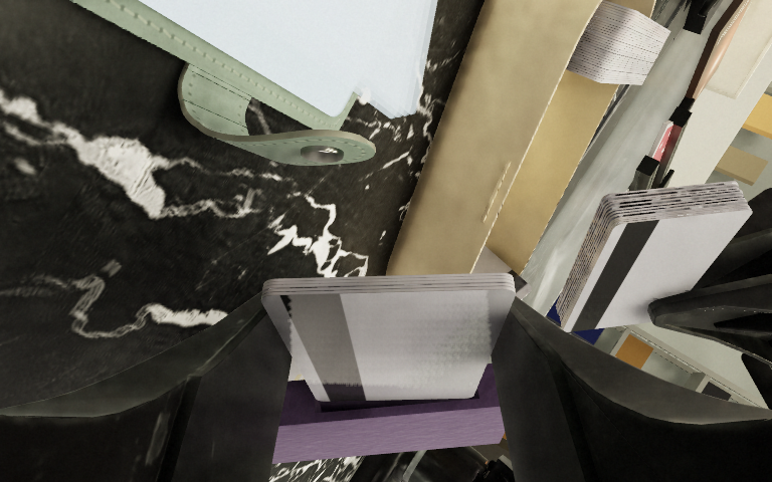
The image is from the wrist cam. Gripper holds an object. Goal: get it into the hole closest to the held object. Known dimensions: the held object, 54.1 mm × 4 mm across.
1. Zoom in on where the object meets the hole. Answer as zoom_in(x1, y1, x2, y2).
zoom_in(240, 132, 590, 482)
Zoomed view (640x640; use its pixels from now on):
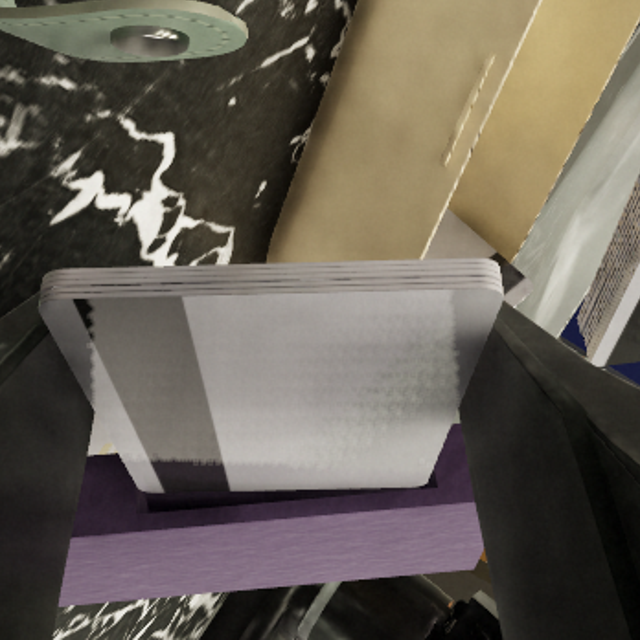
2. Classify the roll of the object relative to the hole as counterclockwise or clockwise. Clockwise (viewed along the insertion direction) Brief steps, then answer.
Across its leading end, its midline runs from [144, 482] to [421, 476]
Matched to the hole, that would run from [144, 492] to [420, 467]
So it's rolled about 4° clockwise
=> clockwise
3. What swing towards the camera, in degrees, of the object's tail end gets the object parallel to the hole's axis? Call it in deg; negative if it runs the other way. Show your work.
If it were straight, the object would be seen about 21° from end-on
It's seen about 15° from end-on
Its tail end leans 21 - 15 = 6° towards the camera, so its leading end points away from the camera
=> -6
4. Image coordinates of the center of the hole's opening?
[286, 482]
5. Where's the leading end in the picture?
[282, 479]
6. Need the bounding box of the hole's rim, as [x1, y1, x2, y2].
[136, 451, 438, 514]
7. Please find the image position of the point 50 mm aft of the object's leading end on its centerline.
[276, 387]
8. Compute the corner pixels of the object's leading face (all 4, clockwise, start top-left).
[145, 472], [420, 466], [422, 487], [144, 493]
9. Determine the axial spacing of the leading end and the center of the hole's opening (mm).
1.5 mm
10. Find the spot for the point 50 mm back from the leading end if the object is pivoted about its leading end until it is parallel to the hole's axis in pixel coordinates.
[277, 353]
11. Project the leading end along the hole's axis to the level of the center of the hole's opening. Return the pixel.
[283, 482]
